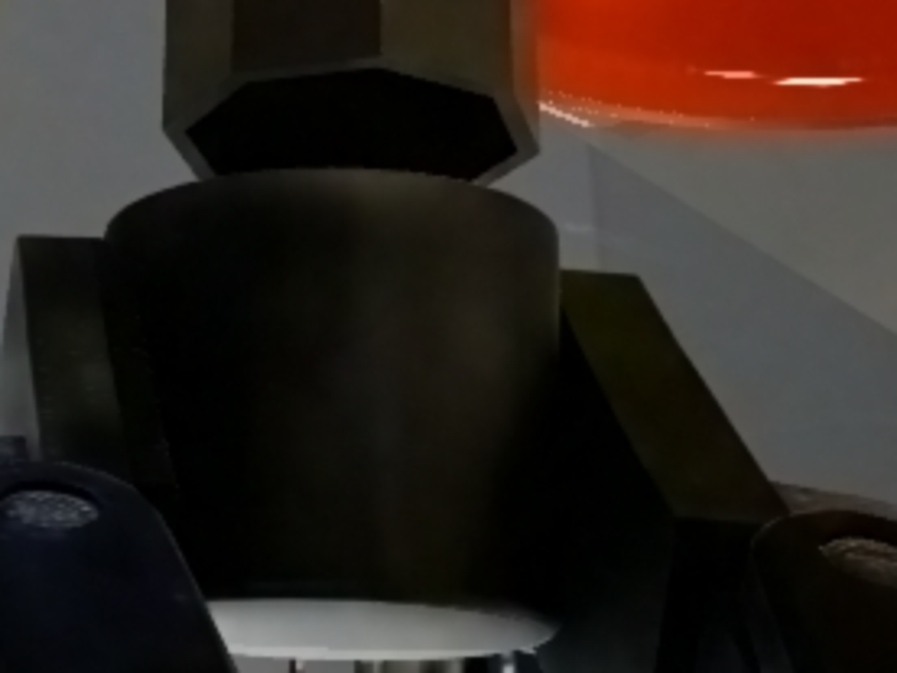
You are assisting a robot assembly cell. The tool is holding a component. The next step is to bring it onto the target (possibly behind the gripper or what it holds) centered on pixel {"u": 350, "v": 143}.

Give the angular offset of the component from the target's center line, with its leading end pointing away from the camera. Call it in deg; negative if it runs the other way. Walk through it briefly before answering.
If it were straight, the component would be seen about 67° from end-on
It's seen about 73° from end-on
Its rear end leans 73 - 67 = 6° away from the camera, so its leading end points toward the camera
Answer: -6
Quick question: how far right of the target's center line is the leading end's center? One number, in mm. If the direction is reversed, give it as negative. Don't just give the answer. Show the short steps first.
Leading end at (328, 234), target at (350, 143)
Gap along the axis ≈ 5.6 mm
Pushed straight on, it lands at (328, 159)
Its miss has a component of 22.7 px left
Scale that way ≈ 14.95 px/mm
Offset = 22.7 / 14.95 = 1.5 mm
Answer: -1.5
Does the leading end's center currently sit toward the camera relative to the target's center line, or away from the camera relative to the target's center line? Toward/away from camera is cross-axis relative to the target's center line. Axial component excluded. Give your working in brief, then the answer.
Leading end at (328, 234), target at (350, 143)
Gap along the axis ≈ 5.6 mm
Pushed straight on, it lands at (328, 159)
Its miss has a component of 16.5 px away from the camera
Scale that way ≈ 6.16 px/mm
Offset = 16.5 / 6.16 = 2.7 mm
Answer: away
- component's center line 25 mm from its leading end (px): (325, 609)
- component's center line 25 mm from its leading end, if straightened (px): (327, 601)
